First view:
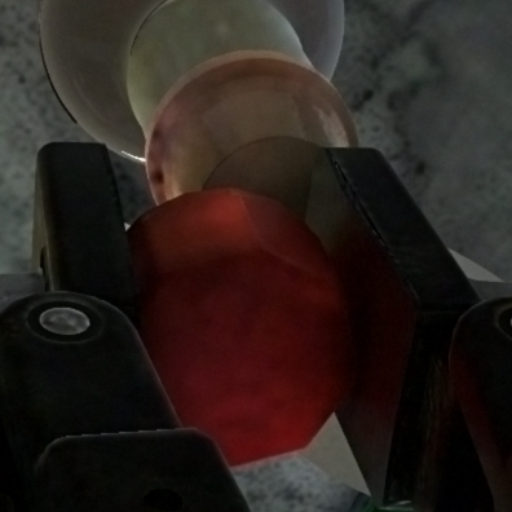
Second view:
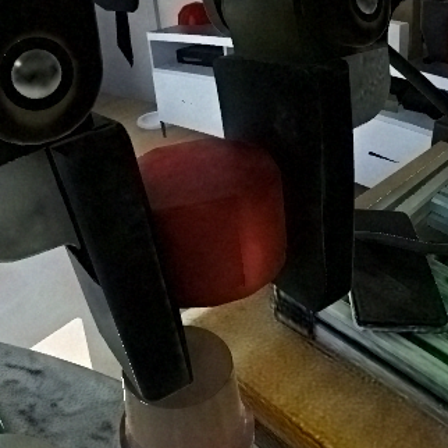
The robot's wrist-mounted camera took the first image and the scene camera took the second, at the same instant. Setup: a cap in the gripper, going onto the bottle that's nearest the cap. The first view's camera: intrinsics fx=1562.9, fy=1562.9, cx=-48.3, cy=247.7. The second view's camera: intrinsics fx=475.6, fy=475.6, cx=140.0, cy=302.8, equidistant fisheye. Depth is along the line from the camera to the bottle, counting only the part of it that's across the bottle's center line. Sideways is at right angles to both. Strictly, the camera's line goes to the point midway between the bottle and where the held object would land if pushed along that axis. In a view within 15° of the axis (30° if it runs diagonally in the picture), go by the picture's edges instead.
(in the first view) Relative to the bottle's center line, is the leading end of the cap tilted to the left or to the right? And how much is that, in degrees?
left, 0.3 deg
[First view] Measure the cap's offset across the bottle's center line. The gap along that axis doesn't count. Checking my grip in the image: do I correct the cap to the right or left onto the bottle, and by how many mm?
Right, 10 mm
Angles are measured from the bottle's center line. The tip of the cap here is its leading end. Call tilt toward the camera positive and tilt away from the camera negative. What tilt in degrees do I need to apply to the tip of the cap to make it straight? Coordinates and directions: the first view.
-5.9°
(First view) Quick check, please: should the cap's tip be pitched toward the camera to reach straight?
No
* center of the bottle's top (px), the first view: (277, 213)
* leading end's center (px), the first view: (211, 294)
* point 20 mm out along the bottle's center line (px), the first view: (308, 283)
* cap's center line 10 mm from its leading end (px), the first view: (227, 343)
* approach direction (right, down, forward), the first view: [0.04, -0.37, 0.93]
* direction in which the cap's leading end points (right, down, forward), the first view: [-0.01, -0.46, 0.89]
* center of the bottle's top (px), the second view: (176, 363)
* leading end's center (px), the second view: (205, 256)
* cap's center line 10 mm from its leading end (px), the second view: (194, 197)
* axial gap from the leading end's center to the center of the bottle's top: 15 mm
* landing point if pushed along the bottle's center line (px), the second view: (210, 327)
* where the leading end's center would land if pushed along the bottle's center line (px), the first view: (195, 241)
